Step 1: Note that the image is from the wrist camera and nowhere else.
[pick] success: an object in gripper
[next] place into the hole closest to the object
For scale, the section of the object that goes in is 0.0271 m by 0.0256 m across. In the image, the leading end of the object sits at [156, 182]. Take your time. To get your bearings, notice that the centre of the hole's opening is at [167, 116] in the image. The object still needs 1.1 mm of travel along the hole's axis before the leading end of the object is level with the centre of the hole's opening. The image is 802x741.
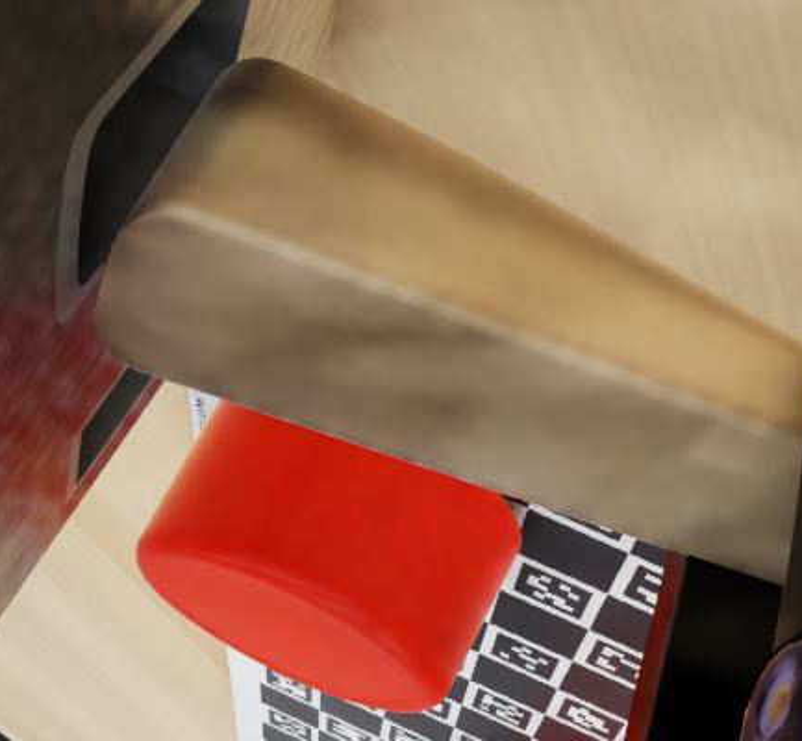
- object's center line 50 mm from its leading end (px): [619, 419]
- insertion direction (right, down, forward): [-0.86, -0.50, -0.10]
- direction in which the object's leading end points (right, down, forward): [-0.88, -0.45, -0.15]
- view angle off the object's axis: 80 degrees
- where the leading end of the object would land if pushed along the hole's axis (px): [146, 176]
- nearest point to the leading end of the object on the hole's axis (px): [178, 122]
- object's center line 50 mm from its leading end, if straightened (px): [611, 443]
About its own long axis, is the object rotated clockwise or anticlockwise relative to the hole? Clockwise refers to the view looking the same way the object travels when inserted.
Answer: clockwise
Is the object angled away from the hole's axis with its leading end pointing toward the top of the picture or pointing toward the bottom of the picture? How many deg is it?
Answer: down, 3 degrees
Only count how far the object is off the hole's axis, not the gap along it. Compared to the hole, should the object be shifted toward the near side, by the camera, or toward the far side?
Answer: Toward the near side, 5 mm.
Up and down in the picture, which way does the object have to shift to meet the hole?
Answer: Up
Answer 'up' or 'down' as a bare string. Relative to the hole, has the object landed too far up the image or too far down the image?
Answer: down
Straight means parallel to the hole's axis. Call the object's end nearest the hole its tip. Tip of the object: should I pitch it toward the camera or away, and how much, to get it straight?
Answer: Away, 3°
